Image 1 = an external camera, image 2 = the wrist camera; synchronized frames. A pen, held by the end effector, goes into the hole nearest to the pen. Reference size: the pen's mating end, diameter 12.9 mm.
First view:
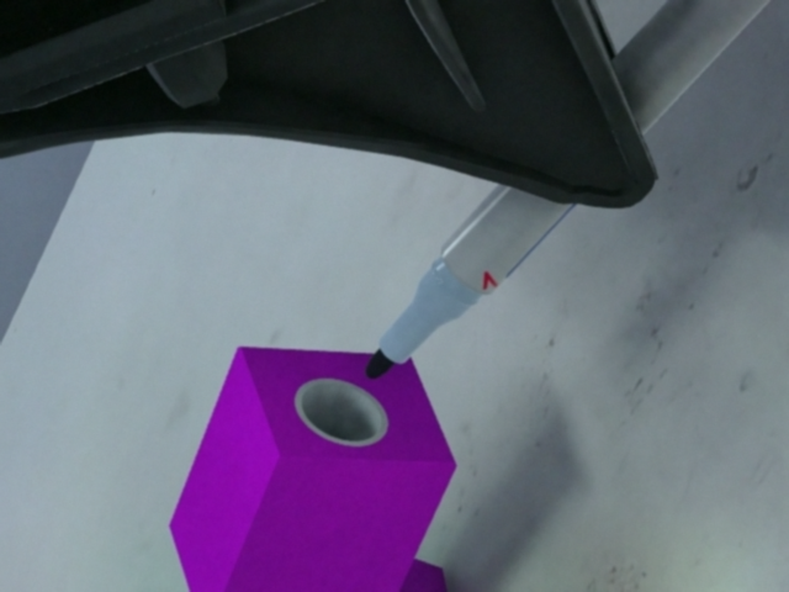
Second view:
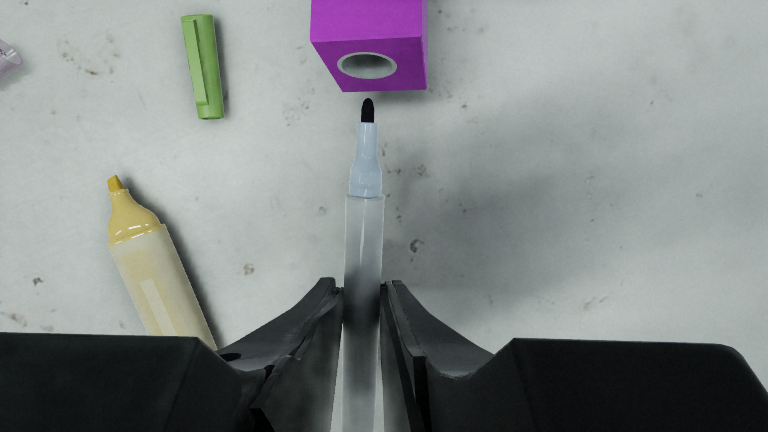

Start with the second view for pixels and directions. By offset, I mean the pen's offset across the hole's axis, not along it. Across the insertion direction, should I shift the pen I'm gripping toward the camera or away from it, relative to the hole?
I should shift it toward the camera.
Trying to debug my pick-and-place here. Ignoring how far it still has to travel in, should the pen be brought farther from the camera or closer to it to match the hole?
Closer
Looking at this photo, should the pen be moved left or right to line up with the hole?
It should be moved left.
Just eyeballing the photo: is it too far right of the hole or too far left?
It's too far right.
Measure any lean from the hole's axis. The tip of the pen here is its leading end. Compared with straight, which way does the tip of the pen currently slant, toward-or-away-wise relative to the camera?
Toward the camera
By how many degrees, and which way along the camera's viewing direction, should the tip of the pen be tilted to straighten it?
18° away from the camera
